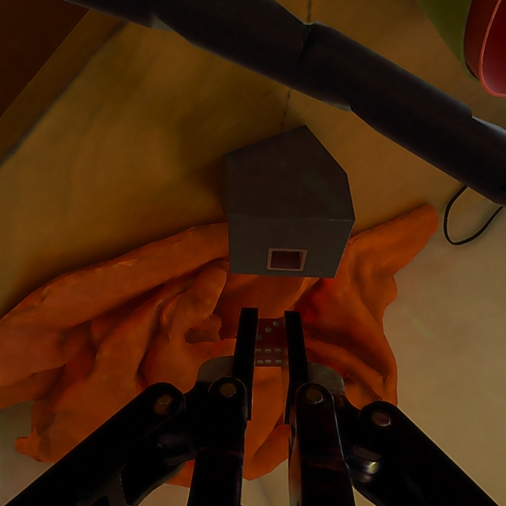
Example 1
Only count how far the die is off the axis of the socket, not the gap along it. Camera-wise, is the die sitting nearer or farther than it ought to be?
farther
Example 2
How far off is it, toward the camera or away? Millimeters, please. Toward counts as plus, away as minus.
-2.6 mm
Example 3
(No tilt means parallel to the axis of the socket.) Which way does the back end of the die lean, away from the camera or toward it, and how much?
Toward the camera, 15 degrees.
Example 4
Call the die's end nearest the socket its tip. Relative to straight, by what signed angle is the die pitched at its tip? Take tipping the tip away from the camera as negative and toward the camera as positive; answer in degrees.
-15°
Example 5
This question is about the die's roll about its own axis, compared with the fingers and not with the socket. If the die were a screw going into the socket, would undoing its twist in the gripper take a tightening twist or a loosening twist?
It would take a tightening twist of 6 degrees.
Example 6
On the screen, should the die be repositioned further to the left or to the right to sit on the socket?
It should be repositioned further to the right.
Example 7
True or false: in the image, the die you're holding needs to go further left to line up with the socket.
False
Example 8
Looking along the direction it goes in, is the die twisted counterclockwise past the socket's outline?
Yes.
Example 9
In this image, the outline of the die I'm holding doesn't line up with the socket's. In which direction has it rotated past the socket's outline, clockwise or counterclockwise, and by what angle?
Counterclockwise, 6°.
